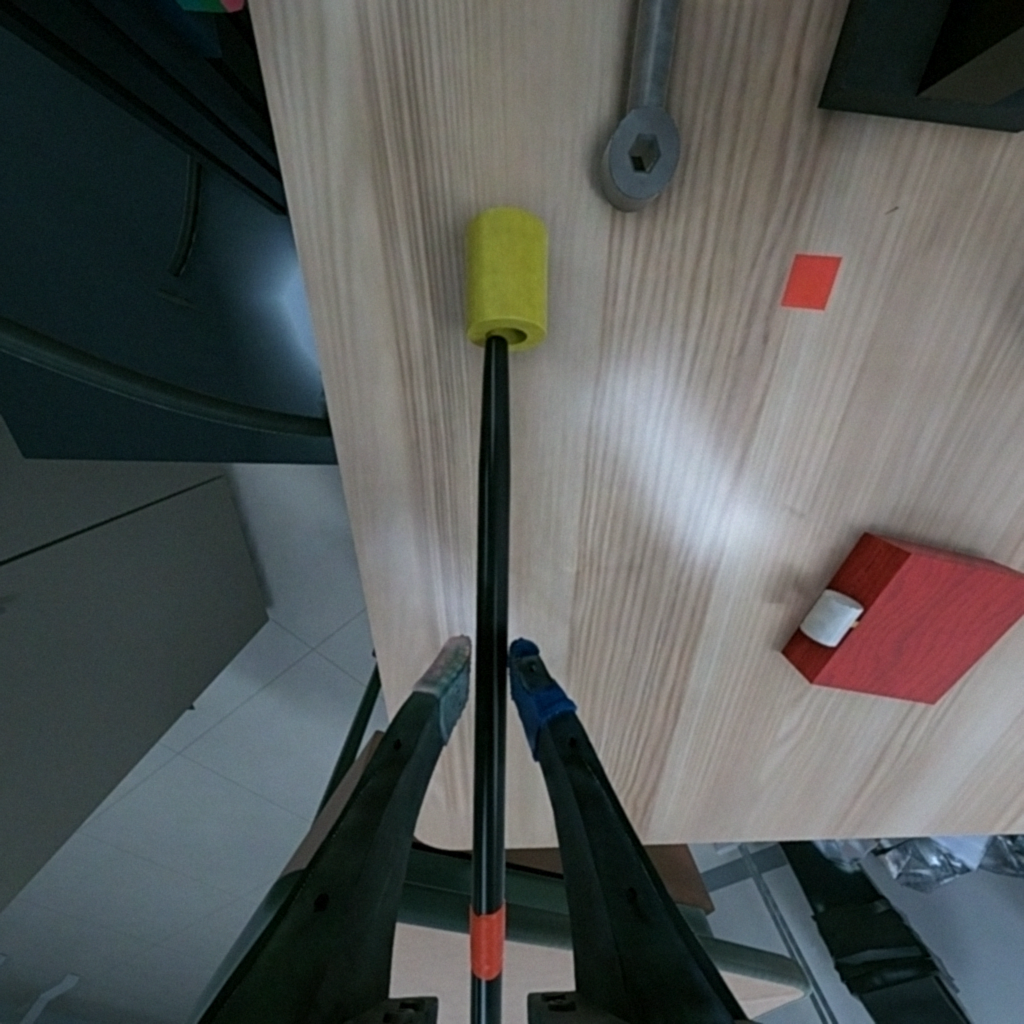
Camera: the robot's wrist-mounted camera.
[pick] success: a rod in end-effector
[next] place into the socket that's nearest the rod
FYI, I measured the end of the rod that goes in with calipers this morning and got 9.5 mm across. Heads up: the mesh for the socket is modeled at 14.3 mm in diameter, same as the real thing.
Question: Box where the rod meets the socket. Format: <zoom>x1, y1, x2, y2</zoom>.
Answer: <zoom>430, 320, 560, 450</zoom>
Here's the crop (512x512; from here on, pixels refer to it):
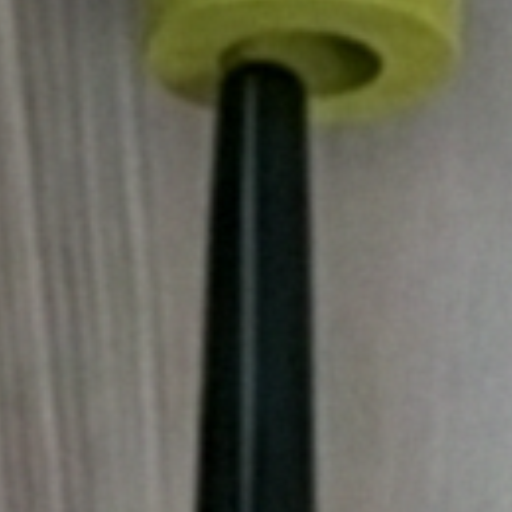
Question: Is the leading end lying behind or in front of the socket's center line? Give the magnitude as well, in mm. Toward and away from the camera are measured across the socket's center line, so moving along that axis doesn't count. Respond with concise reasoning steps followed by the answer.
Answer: Leading end at x=262, y=68, socket at x=300, y=66
Gap along the axis ≈ 0.3 mm
Pushed straight in, it lands at x=262, y=64
Its miss has a component of 0.6 px toward the viewer
Scale that way ≈ 4.85 px/mm
Offset = 0.6 / 4.85 = 0.1 mm
Answer: in front, 0.1 mm
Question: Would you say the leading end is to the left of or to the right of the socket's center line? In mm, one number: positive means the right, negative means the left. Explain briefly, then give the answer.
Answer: Leading end at x=262, y=68, socket at x=300, y=66
Gap along the axis ≈ 0.3 mm
Pushed straight in, it lands at x=262, y=64
Its miss has a component of 37.8 px to the left
Scale that way ≈ 11.67 px/mm
Offset = 37.8 / 11.67 = 3.2 mm
Answer: -3.2
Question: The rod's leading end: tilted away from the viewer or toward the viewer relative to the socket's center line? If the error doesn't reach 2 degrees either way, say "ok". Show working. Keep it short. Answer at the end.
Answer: Leading end at x=262, y=68
30 mm back along its center line: x=256, y=420
If it were straight, that would be at x=261, y=424
The difference has a component of 3.1 px toward the viewer
At about 1.81 px/mm, that's 3.1 / 1.81 = 1.7 mm
Its tail end leans asin(1.7 / 30) = 3° that way, so its leading end points away from the viewer
Answer: away
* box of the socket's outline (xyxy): [217, 29, 383, 98]
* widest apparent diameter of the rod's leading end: 90 px
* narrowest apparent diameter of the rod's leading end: 42 px
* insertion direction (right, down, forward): [0.01, -1.00, -0.09]
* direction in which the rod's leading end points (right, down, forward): [0.02, -1.00, -0.03]
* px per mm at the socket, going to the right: 11.7
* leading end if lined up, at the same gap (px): x=300, y=69
